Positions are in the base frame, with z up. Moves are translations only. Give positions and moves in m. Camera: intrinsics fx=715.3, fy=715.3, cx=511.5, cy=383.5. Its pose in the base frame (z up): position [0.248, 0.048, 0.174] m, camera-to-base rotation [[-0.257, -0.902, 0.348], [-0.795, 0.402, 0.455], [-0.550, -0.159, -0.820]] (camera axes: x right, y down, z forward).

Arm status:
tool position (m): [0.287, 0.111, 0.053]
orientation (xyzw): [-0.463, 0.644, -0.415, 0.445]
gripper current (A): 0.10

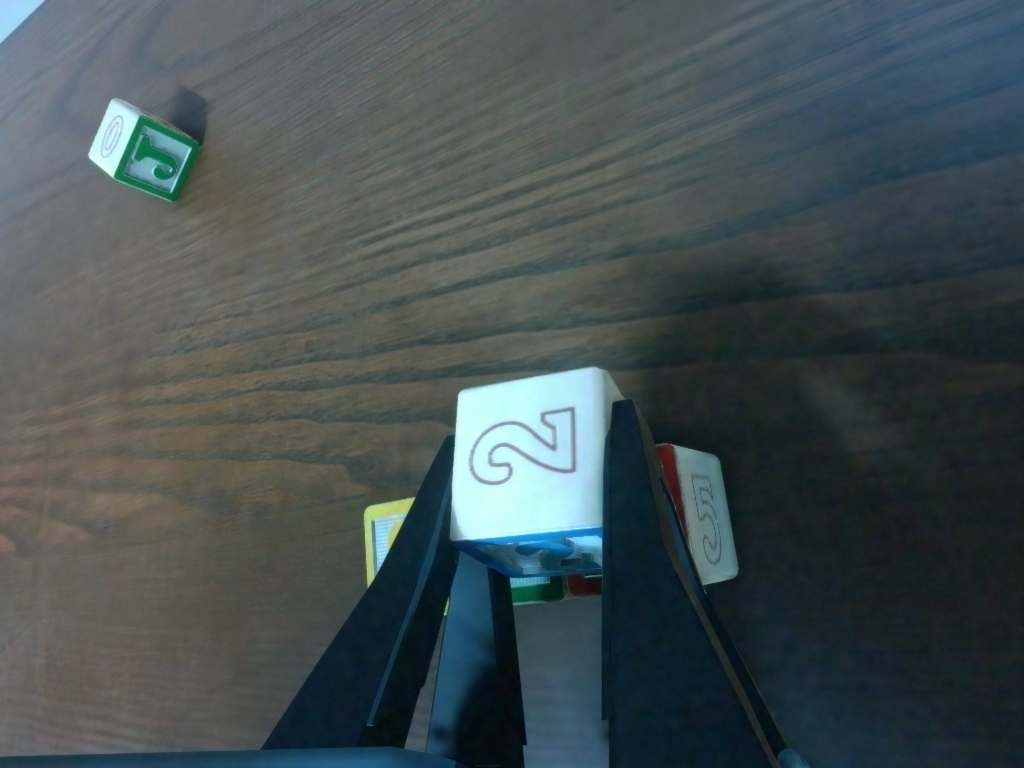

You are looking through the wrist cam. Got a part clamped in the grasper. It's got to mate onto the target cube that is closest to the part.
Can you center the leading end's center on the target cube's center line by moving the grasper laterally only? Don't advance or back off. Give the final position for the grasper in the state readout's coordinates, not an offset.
[0.282, 0.107, 0.053]
